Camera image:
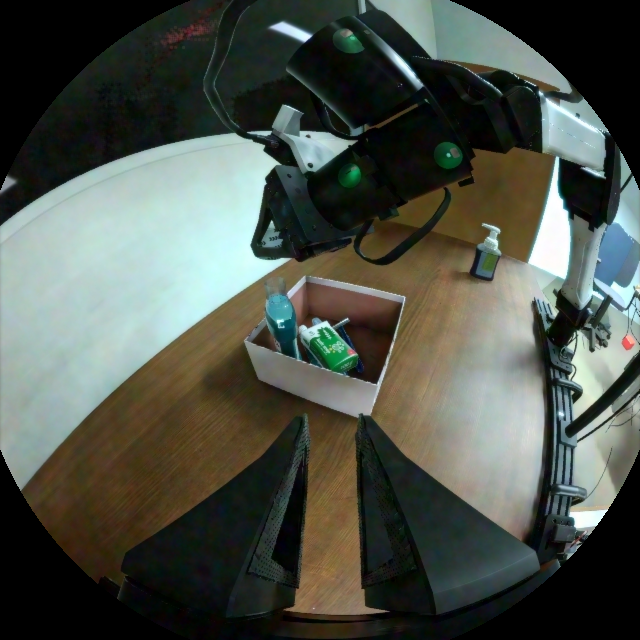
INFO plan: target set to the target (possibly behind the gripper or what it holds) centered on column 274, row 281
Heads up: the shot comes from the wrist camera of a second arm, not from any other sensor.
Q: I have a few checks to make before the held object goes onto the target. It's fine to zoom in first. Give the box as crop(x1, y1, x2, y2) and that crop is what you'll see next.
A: crop(220, 200, 320, 300)
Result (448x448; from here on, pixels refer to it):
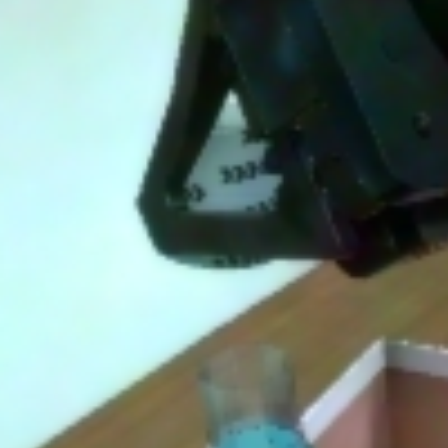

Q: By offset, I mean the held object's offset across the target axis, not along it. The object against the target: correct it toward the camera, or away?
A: away

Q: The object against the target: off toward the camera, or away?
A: toward the camera

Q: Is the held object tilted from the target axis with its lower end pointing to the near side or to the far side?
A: near side

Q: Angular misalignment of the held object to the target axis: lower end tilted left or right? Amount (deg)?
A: 11° left

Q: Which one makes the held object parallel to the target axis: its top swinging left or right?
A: left

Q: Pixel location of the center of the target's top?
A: [244, 364]

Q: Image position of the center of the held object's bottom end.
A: [220, 249]

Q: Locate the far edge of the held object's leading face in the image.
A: [216, 229]

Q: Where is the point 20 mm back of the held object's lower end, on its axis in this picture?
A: [224, 170]

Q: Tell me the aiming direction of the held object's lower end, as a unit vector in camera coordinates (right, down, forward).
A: [-0.13, 0.83, 0.54]

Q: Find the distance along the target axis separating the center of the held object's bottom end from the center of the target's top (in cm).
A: 3.90

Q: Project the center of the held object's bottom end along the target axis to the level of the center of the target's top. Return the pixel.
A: [242, 383]
